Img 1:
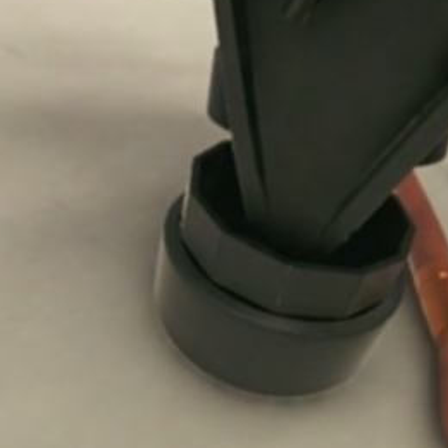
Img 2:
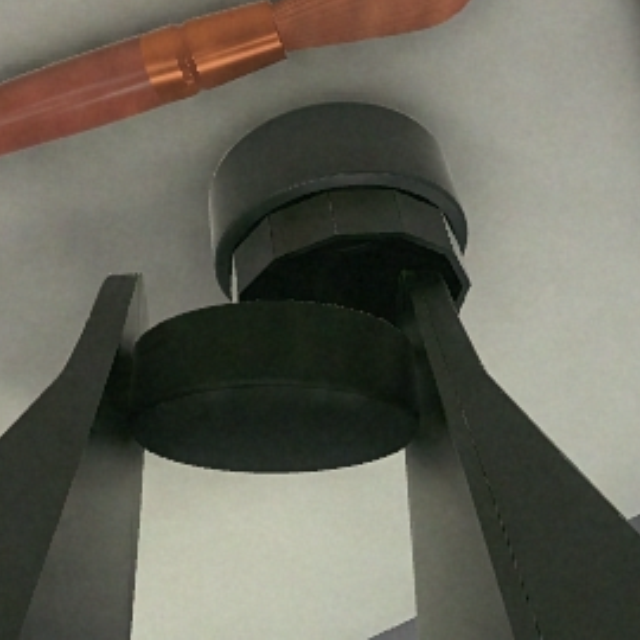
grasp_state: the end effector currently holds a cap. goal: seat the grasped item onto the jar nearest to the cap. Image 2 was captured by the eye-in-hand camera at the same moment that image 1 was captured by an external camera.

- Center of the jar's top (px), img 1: (306, 194)
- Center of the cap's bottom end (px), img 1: (327, 126)
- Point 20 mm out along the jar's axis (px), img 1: (343, 88)
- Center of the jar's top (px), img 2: (351, 307)
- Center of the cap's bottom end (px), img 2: (273, 359)
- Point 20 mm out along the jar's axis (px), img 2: (373, 411)
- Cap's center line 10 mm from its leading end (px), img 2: (273, 417)
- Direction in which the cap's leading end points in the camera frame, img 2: [0.00, -0.85, 0.53]
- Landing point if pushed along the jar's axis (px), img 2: (268, 322)
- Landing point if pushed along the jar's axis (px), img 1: (316, 160)
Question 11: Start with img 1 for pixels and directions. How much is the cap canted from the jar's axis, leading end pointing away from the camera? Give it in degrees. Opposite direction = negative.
-7
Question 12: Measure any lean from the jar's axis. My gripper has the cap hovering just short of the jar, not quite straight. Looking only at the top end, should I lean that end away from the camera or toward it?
Toward the camera.
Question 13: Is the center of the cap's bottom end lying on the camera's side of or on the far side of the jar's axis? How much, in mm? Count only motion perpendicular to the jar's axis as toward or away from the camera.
Far side, 14.8 mm
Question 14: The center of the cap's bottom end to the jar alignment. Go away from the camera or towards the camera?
Towards
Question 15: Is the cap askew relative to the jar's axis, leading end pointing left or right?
Right
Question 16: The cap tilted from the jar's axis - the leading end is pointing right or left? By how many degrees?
Right, 8°
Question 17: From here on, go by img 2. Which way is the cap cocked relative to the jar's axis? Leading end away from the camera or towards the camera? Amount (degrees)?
Towards, 8°
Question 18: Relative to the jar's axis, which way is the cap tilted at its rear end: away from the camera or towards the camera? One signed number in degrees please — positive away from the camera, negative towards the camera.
+8
